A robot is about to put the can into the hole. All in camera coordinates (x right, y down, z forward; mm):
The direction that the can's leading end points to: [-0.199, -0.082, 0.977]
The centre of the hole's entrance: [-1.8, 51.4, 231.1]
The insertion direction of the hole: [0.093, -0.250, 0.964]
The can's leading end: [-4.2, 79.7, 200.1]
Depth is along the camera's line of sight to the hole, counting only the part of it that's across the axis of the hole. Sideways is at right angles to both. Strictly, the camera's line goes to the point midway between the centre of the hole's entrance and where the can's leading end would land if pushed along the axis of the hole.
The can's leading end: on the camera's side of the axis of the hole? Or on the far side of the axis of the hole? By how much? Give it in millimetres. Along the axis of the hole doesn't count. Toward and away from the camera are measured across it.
19.1 mm to the far side
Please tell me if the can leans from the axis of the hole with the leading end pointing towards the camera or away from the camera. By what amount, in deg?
13 deg away
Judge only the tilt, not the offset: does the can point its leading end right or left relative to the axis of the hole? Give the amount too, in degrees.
15 deg left
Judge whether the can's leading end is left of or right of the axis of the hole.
Right
